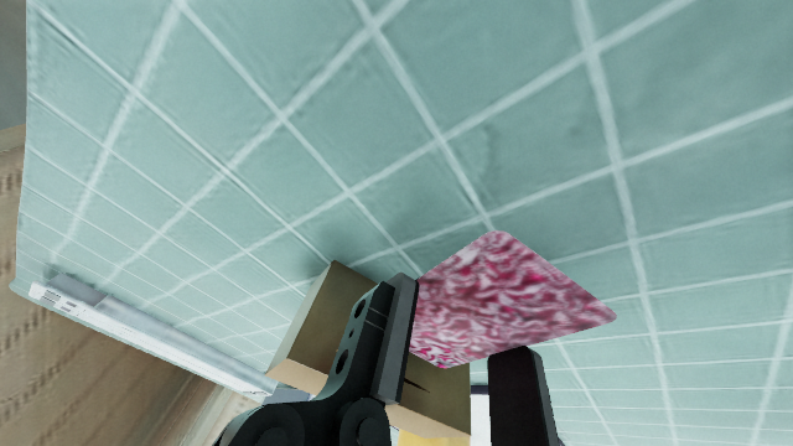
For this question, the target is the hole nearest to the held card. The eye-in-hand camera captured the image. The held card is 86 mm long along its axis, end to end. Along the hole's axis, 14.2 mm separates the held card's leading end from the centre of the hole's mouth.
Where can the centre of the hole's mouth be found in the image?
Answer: x=386, y=371
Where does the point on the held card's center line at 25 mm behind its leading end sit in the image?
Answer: x=431, y=333
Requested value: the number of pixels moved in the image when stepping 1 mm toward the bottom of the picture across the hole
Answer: 2.2
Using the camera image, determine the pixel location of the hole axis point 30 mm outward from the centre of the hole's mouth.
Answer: x=421, y=358
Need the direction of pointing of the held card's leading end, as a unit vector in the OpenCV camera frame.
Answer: [-0.56, 0.54, 0.63]
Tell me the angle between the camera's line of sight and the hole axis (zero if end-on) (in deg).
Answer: 33
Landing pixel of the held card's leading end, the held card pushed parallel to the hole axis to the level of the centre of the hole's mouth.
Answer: x=384, y=353
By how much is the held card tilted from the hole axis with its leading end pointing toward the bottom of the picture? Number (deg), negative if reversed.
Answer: -1
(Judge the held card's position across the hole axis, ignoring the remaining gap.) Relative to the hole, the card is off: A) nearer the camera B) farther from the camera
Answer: B
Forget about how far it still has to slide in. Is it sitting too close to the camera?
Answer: No
